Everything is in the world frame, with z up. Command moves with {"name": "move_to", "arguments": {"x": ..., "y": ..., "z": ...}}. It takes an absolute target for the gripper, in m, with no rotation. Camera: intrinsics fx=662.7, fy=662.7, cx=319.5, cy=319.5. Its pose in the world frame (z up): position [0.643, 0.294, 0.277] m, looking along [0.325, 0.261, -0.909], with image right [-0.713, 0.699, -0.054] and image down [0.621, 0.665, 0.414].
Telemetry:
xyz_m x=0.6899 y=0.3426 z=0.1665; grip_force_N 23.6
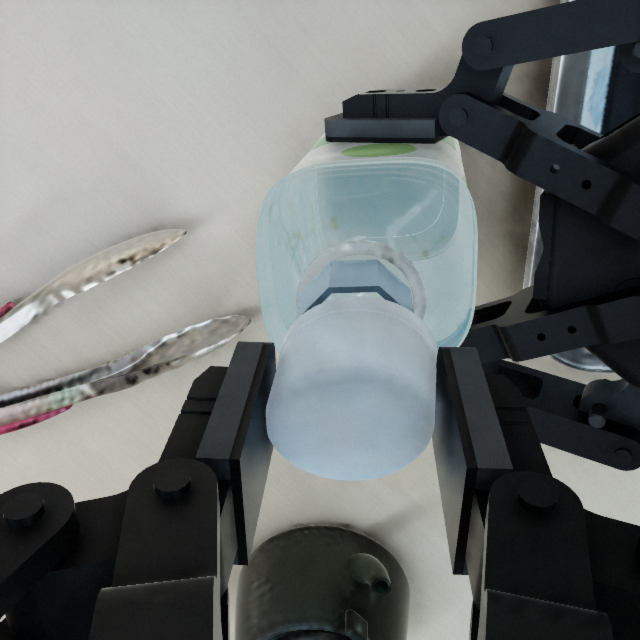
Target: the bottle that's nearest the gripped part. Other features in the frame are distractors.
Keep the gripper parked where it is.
{"name": "move_to", "arguments": {"x": 0.6899, "y": 0.3426, "z": 0.1665}}

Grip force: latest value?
23.6 N

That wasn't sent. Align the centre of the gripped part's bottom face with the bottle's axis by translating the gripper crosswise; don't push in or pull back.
{"name": "move_to", "arguments": {"x": 0.6905, "y": 0.3424, "z": 0.1665}}
